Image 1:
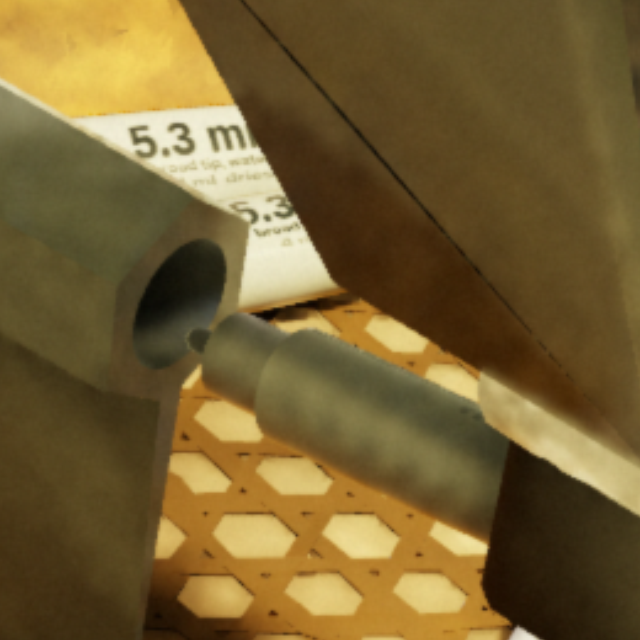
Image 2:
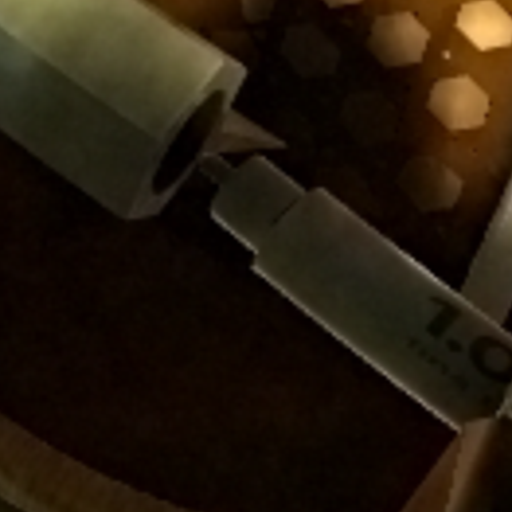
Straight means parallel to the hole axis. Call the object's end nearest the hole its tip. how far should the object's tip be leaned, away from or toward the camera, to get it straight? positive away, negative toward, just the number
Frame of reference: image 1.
-9°
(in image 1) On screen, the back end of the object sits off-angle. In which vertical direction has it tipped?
Up
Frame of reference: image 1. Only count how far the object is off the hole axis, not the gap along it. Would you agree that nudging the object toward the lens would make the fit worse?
No
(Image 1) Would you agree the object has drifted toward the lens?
No
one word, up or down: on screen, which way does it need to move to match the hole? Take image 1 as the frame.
up
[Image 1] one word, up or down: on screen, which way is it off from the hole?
down
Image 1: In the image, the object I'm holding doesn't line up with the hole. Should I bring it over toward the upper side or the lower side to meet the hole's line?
upper
